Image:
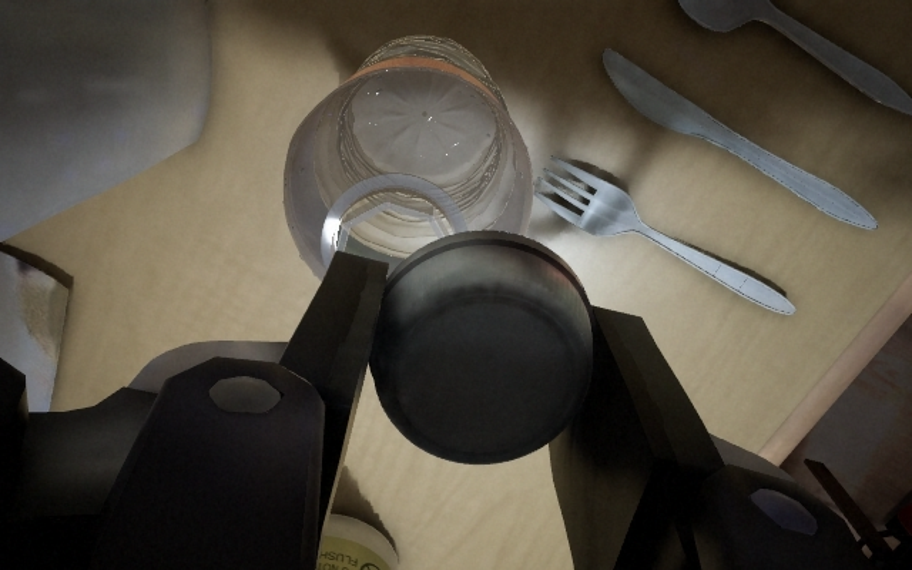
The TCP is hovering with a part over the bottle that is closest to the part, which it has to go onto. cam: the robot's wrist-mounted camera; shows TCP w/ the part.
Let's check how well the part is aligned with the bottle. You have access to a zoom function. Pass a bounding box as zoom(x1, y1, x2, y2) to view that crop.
zoom(160, 0, 660, 500)
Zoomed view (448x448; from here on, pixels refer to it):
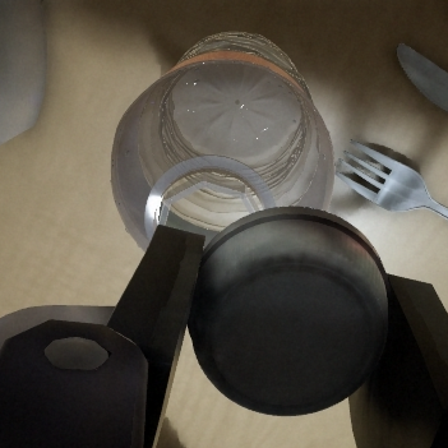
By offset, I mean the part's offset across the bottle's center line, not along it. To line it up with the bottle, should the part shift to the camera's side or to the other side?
the other side
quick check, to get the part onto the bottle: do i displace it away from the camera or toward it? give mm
away from the camera, 7.7 mm
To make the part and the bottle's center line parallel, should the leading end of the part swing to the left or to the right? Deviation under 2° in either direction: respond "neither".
neither
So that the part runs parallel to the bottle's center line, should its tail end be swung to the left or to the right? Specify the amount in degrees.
Right, 1°
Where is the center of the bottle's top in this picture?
(209, 234)
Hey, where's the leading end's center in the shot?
(287, 300)
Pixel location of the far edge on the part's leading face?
(279, 384)
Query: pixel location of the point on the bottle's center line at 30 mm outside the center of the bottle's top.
(197, 294)
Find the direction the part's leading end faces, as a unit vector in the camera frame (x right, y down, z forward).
[0.00, -0.40, 0.91]
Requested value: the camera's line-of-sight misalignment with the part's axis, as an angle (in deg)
28°
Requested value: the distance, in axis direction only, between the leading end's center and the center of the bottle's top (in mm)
46.0 mm
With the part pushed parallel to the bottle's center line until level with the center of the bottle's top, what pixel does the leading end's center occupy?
(276, 205)
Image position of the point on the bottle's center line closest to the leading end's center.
(189, 341)
